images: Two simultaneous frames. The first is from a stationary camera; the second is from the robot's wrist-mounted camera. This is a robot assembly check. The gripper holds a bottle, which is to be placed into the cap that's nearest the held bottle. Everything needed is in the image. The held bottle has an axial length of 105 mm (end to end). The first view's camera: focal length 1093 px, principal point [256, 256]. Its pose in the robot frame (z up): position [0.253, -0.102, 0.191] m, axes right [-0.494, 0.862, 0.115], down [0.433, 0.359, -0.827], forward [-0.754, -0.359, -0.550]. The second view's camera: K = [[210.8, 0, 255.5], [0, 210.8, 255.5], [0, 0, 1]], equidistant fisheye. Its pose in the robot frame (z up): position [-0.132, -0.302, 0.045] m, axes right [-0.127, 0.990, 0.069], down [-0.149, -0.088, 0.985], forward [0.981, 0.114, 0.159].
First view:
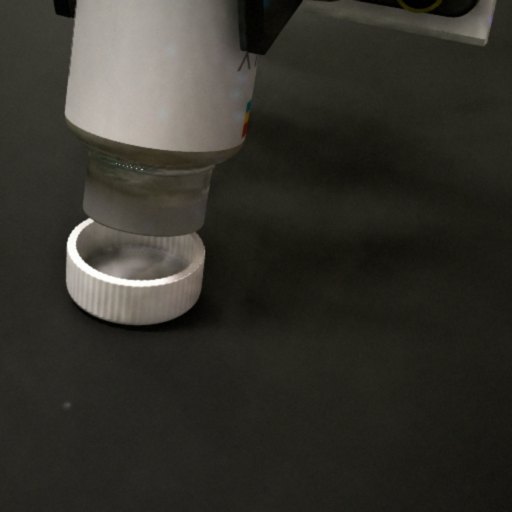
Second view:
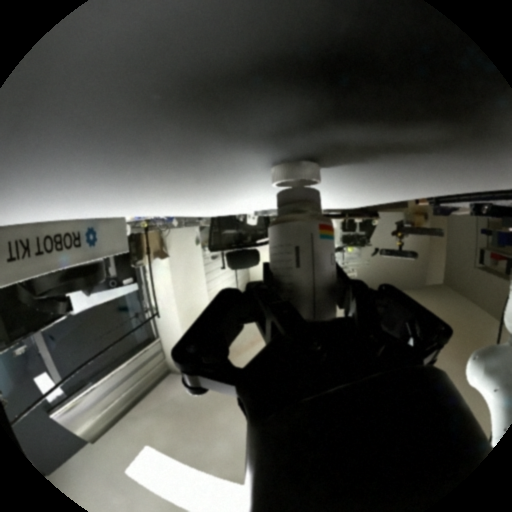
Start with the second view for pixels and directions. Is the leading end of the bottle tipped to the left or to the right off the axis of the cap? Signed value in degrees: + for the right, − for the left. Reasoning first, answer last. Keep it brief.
Leading end at [298, 194]
50 mm back along its center line: [302, 258]
If it were straight, that would be at [301, 257]
The difference has a component of 0.7 px to the right
At about 1.27 px/mm, that's 0.7 / 1.27 = 0.6 mm
Its rear end leans asin(0.6 / 50) = 1° that way, so its leading end points to the left
Answer: -1
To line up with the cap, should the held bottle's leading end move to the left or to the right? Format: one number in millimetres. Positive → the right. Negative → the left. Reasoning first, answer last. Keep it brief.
Leading end at [298, 194], cap at [296, 183]
Gap along the axis ≈ 9.3 mm
Pushed straight in, it lands at [297, 183]
Its miss has a component of 0.9 px to the right
Scale that way ≈ 1.24 px/mm
Offset = 0.9 / 1.24 = 0.7 mm
Answer: -0.7
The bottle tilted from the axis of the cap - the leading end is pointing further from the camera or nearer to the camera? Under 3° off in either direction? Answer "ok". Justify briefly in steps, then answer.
If it were straight, the bottle would be seen about 83° from end-on
It's seen about 71° from end-on
Its rear end leans 83 - 71 = 12° nearer to the camera, so its leading end points further from the camera
Answer: Further
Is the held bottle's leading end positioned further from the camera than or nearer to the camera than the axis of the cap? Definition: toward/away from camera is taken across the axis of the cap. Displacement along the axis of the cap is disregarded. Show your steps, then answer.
The second view: leading end at [298, 194], cap at [296, 183]
The first view: leading end at [143, 213], cap at [136, 245]
Let g be the gap along the axis, d the offset away from the second view's camera, and s the offset to the right in the second view
s ≈ 0.7 mm
In the second view it looks 8.7 mm out along the axis: 0.99 g + 0.17 d = 8.7
In the first view it looks 9.3 mm out along the axis: 0.83 g - 0.54 d - 0.13 s = 9.3
Solving: g = 9.3 mm, d = -3.1 mm
Answer: Nearer
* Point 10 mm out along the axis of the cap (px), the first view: [138, 216]
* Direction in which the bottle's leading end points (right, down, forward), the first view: [-0.16, 0.92, 0.36]
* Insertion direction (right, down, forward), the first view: [-0.12, 0.83, 0.55]
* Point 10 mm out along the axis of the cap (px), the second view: [297, 196]
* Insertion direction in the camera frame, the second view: [-0.07, -0.98, -0.16]
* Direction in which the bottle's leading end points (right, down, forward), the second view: [-0.03, -1.00, 0.06]
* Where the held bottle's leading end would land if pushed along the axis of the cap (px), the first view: [141, 240]
